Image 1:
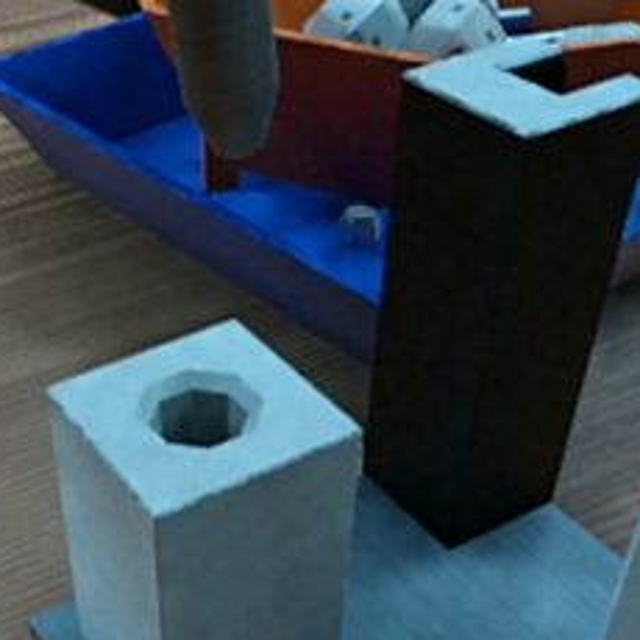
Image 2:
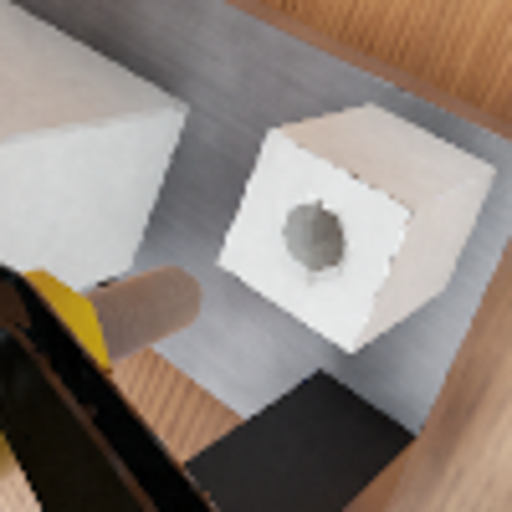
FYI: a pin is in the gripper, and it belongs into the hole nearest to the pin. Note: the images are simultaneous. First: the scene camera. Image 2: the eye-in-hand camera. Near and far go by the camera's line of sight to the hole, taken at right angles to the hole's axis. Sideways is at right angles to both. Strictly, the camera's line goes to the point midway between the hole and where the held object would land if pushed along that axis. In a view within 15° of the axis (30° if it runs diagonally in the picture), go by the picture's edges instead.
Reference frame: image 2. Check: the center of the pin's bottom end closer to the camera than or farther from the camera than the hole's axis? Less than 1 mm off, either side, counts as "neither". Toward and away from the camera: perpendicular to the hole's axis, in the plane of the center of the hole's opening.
Farther

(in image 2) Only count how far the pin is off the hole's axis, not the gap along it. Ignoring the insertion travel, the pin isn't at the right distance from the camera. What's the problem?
It's too far from the camera.

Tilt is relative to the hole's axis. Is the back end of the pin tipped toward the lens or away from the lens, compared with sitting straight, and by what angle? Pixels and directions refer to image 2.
Toward the lens, 8°
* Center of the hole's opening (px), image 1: x=198, y=407
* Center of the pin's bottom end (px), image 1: x=239, y=148
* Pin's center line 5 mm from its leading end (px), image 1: x=230, y=91
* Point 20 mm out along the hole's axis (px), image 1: x=193, y=232
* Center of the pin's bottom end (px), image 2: x=188, y=290
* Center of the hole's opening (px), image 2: x=309, y=238
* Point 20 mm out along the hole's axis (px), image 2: x=244, y=267
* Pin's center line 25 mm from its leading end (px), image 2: x=93, y=330
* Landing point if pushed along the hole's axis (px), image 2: x=286, y=247
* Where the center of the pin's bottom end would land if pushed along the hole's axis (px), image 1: x=238, y=410
